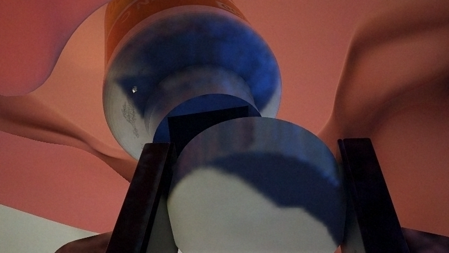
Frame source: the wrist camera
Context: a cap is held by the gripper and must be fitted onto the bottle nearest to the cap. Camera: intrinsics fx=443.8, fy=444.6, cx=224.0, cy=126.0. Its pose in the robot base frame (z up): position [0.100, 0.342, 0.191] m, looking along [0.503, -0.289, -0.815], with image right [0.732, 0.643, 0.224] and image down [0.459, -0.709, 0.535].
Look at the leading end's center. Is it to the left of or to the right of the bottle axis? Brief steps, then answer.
Leading end at (255, 186), bottle at (210, 144)
Gap along the axis ≈ 18.4 mm
Pushed straight on, it lands at (236, 142)
Its miss has a component of 24.8 px right
Scale that way ≈ 3.72 px/mm
Offset = 24.8 / 3.72 = 6.7 mm
Answer: right
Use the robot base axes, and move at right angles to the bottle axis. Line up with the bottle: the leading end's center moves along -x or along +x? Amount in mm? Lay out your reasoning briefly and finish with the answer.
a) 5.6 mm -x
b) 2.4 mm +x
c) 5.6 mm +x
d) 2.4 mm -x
Move right ≈ -6.7 mm, along [0.52, 0.85, 0.00]
Move to the far side ≈ -2.5 mm, along [0.85, -0.52, 0.00]
x: -6.7 × 0.52 + -2.5 × 0.85 = -5.6 mm
Answer: a
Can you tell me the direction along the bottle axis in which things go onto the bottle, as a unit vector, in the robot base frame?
[0.00, 0.00, -1.00]
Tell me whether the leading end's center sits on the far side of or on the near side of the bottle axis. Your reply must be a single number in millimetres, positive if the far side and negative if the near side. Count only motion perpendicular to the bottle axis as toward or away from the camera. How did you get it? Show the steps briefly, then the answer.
Leading end at (255, 186), bottle at (210, 144)
Gap along the axis ≈ 18.4 mm
Pushed straight on, it lands at (236, 142)
Its miss has a component of 7.4 px to the far side
Scale that way ≈ 2.96 px/mm
Offset = 7.4 / 2.96 = 2.5 mm
Answer: 2.5
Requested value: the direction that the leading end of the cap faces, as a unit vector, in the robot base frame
[0.20, 0.20, -0.96]
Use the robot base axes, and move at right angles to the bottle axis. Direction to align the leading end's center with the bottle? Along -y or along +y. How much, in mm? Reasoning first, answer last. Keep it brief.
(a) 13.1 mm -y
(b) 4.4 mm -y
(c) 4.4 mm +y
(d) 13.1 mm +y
Move right ≈ -6.7 mm, along [0.52, 0.85, 0.00]
Move to the far side ≈ -2.5 mm, along [0.85, -0.52, 0.00]
y: -6.7 × 0.85 + -2.5 × -0.52 = -4.4 mm
Answer: b
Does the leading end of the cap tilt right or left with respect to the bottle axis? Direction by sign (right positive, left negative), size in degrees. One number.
16
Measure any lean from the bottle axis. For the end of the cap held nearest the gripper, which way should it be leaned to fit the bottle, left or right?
right
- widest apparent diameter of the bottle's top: 117 px
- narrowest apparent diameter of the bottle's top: 93 px
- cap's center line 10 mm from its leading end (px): (255, 217)
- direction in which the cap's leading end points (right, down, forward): [0.06, -0.56, 0.82]
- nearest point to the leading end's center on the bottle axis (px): (226, 189)
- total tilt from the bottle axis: 16°
